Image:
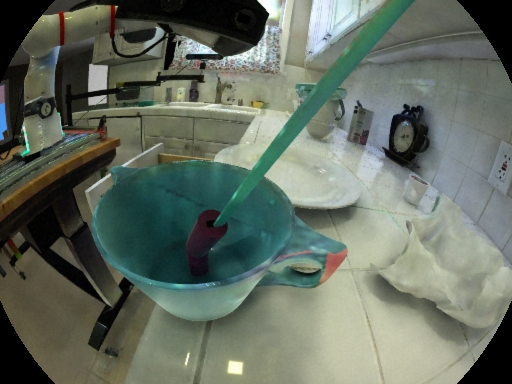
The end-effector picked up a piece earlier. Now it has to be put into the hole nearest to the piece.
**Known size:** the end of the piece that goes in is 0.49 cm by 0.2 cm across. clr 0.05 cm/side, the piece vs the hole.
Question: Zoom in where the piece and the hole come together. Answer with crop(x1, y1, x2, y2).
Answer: crop(170, 160, 270, 260)
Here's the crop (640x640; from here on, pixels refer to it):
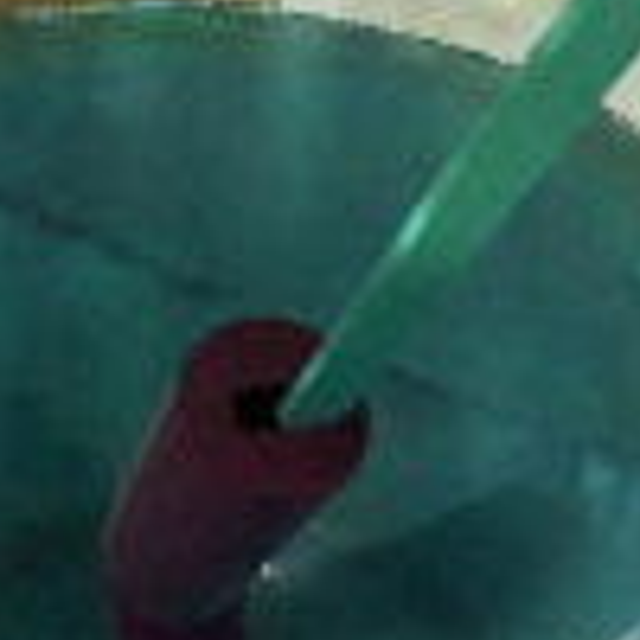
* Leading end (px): [309, 416]
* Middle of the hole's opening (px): [276, 407]
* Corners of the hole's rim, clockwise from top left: [231, 391], [310, 382], [320, 422], [241, 431]
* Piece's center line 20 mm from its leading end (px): [422, 276]
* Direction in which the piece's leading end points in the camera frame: [-0.46, 0.51, 0.73]
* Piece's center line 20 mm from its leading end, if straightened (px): [422, 272]
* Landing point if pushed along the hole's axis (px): [299, 429]

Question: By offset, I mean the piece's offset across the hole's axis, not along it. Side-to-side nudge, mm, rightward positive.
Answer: -2 mm

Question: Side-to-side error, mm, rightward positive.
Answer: 2 mm

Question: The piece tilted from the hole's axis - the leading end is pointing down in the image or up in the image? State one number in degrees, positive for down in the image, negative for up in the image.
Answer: -1
